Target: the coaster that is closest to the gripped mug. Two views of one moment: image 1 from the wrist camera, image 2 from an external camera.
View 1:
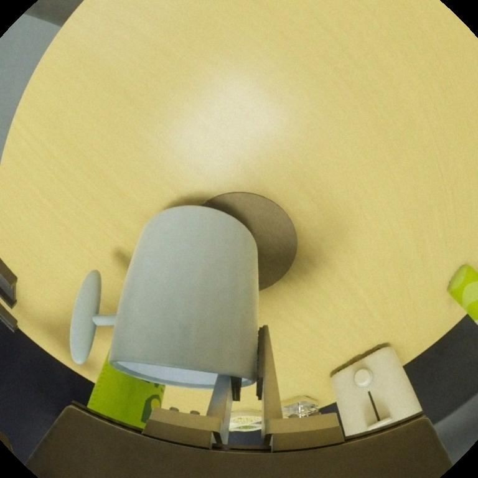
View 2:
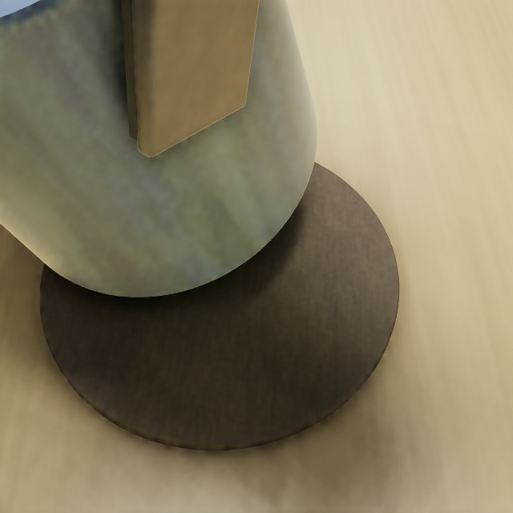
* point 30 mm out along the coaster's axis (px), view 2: (214, 204)
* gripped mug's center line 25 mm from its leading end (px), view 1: (193, 280)
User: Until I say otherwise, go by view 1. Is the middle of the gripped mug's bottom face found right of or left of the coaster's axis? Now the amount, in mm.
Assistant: 33 mm left
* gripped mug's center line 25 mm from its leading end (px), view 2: (128, 97)
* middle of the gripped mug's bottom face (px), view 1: (197, 253)
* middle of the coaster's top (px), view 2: (220, 270)
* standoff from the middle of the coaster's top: 19 mm
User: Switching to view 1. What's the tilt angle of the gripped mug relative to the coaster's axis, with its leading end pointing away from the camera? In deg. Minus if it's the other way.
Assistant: -16
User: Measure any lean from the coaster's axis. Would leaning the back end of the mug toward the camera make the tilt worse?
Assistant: No
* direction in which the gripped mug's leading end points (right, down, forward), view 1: [-0.01, -0.70, 0.72]
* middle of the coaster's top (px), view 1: (239, 250)
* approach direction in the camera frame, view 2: [0.00, 0.56, 0.83]
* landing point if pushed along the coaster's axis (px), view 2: (167, 192)
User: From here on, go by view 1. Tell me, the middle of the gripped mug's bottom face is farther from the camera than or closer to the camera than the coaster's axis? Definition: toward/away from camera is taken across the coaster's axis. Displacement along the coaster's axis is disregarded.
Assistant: closer
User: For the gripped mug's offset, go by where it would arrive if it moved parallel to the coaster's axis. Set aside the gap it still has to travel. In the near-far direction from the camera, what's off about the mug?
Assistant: It's too near the camera.
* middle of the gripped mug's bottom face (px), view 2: (160, 149)
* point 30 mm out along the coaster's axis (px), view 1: (239, 271)
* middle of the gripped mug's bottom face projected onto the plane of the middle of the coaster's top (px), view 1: (201, 240)
